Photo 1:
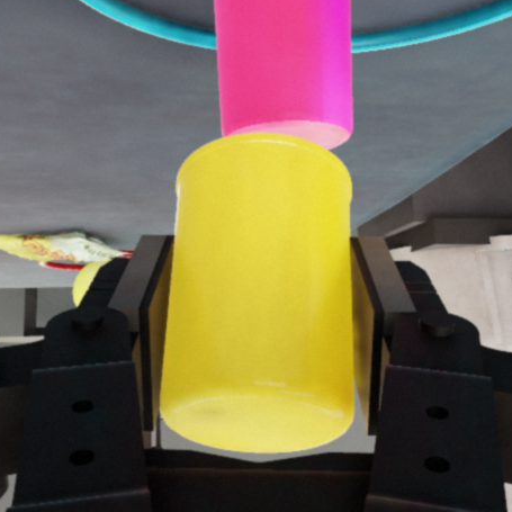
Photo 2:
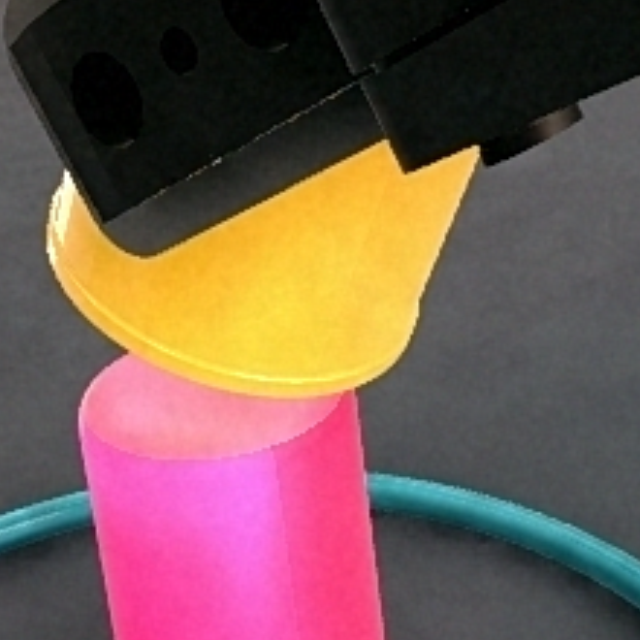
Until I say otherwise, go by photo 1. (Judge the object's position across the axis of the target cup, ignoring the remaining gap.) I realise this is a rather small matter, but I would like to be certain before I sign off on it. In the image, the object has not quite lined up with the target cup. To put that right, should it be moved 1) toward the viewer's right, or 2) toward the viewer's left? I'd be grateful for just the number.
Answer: 1
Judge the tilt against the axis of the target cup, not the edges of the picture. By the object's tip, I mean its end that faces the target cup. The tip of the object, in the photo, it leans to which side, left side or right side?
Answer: right
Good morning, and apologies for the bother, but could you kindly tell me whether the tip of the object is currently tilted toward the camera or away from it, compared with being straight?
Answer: Away
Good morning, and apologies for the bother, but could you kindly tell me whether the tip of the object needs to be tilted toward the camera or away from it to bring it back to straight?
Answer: Toward
